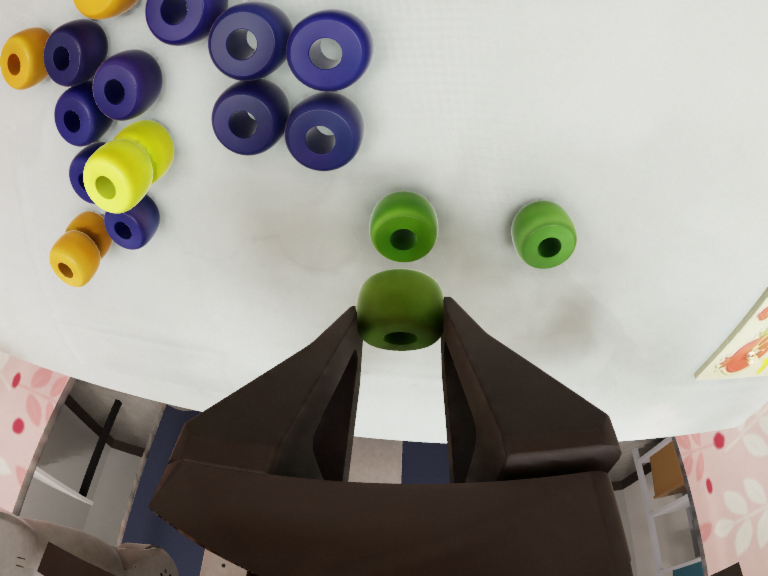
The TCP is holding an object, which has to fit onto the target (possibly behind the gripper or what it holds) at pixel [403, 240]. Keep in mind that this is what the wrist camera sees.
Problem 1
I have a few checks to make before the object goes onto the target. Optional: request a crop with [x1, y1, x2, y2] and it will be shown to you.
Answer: [270, 130, 530, 390]
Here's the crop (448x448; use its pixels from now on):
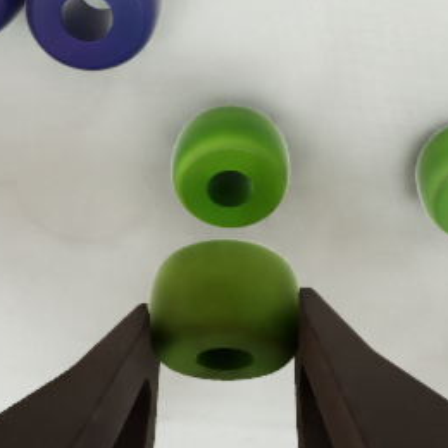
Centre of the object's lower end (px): (225, 269)
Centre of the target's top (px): (230, 189)
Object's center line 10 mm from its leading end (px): (225, 317)
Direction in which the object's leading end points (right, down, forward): [0.03, -0.88, 0.48]
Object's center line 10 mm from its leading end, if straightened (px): (224, 307)
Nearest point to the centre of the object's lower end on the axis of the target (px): (227, 285)
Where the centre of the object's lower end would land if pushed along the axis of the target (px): (228, 174)
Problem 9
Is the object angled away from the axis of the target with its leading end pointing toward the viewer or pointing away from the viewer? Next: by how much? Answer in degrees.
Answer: 17° toward
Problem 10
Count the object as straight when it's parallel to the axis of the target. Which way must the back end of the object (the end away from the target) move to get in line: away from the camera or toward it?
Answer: Toward it
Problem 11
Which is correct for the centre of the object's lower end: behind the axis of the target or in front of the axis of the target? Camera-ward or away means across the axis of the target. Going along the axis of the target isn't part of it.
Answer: In front
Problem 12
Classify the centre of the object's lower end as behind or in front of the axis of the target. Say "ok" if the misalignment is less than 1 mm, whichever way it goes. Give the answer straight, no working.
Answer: In front
